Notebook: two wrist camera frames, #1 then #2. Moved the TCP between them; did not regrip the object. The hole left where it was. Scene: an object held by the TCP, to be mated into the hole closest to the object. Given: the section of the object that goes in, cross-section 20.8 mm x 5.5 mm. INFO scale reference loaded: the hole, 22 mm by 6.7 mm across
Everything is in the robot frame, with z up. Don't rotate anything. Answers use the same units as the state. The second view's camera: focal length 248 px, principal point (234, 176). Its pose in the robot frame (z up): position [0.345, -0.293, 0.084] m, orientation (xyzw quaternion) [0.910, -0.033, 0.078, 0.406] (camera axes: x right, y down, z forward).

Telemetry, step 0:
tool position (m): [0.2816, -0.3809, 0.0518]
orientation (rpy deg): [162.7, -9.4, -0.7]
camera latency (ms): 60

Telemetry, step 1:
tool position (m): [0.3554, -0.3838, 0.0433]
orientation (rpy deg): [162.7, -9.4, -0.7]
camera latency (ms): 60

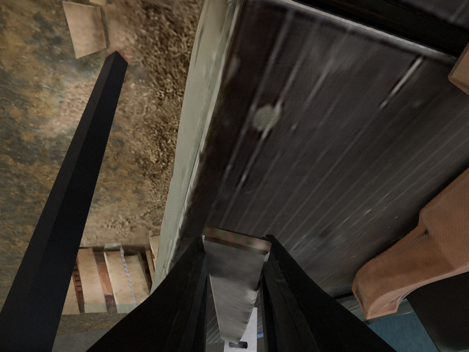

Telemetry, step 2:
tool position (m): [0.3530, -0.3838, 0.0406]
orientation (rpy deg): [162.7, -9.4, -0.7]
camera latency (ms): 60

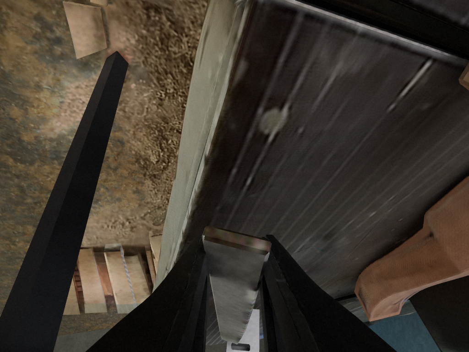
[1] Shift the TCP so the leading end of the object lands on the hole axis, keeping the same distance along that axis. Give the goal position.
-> [0.3643, -0.3838, 0.0497]

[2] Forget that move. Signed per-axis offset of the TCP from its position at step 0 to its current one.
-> [0.0714, -0.0029, -0.0112]
